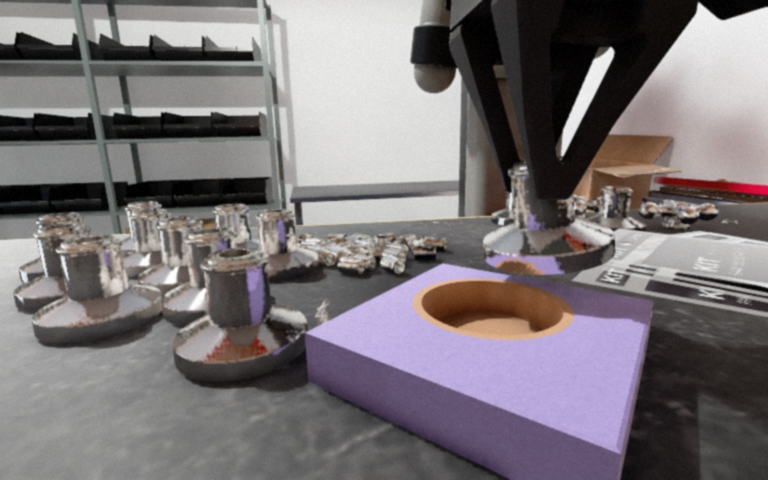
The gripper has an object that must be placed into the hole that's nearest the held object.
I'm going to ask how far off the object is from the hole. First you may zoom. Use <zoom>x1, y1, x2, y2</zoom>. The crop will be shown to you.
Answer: <zoom>330, 130, 680, 480</zoom>
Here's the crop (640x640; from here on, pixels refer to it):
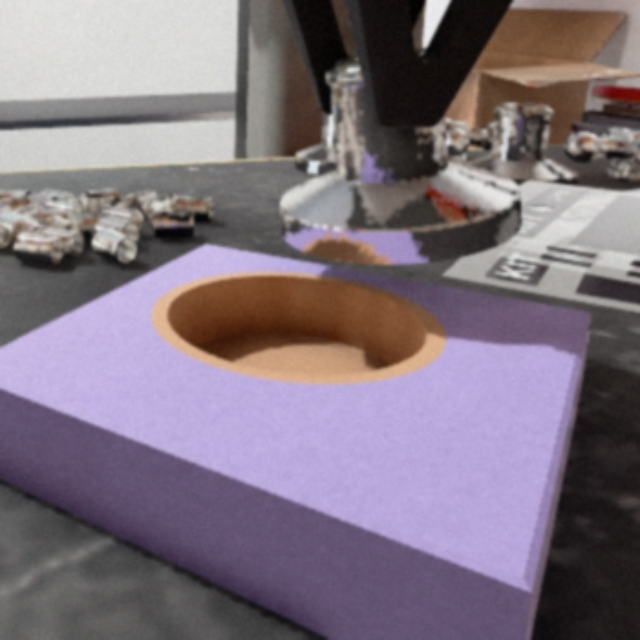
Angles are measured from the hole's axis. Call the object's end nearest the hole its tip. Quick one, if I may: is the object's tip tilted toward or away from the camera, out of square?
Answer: Away
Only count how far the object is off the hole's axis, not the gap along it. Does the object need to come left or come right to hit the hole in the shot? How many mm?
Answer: Left, 22.4 mm
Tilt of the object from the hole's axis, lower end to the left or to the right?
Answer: right
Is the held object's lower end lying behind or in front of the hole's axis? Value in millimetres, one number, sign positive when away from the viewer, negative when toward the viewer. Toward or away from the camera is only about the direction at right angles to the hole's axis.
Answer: +31.7
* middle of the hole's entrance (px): (291, 317)
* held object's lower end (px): (394, 223)
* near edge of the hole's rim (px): (278, 371)
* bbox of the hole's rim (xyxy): [167, 276, 426, 374]
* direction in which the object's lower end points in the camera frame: [0.17, 0.95, 0.26]
